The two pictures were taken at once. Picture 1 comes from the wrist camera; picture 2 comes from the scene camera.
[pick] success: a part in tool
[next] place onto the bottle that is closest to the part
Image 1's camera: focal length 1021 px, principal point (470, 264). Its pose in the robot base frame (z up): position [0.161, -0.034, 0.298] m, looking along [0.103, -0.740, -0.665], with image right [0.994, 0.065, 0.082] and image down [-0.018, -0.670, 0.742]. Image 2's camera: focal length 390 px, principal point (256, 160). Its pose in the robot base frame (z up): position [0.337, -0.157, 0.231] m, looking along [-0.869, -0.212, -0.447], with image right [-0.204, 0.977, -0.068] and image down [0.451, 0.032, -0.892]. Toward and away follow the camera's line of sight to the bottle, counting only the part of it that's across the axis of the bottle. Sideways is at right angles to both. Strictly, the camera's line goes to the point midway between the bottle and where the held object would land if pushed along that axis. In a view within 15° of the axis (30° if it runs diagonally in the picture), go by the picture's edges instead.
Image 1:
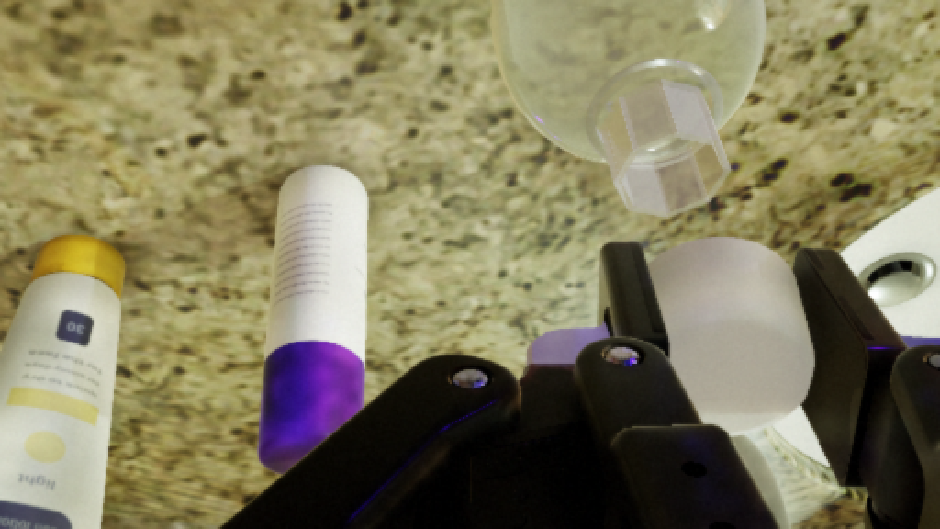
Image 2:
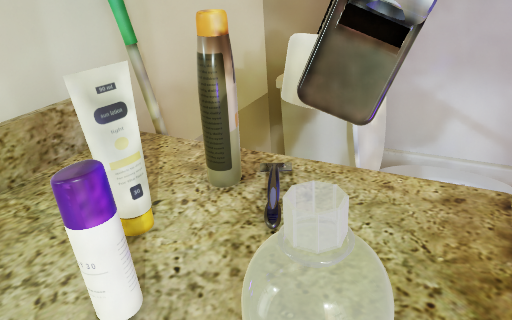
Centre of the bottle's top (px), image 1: (672, 176)
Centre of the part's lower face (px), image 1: (712, 301)
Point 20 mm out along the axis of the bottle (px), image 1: (696, 253)
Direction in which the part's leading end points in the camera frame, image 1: [0.06, -0.64, 0.77]
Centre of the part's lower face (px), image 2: (325, 102)
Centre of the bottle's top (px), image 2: (315, 196)
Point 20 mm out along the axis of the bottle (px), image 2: (315, 144)
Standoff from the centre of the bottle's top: 34 mm
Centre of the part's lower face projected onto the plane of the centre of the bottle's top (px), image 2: (324, 195)
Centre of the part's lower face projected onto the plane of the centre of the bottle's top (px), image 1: (669, 165)
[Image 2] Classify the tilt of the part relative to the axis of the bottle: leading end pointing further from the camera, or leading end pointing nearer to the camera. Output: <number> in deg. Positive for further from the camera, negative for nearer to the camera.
-8
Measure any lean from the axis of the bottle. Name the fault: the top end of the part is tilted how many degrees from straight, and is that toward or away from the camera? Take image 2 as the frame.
8 degrees away from the camera
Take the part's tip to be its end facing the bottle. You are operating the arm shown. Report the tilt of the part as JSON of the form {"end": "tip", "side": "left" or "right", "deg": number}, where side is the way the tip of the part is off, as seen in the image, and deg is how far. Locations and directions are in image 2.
{"end": "tip", "side": "left", "deg": 8}
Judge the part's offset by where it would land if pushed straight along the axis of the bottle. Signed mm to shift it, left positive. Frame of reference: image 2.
3 mm
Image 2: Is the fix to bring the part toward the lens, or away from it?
Toward the lens, 1 mm.
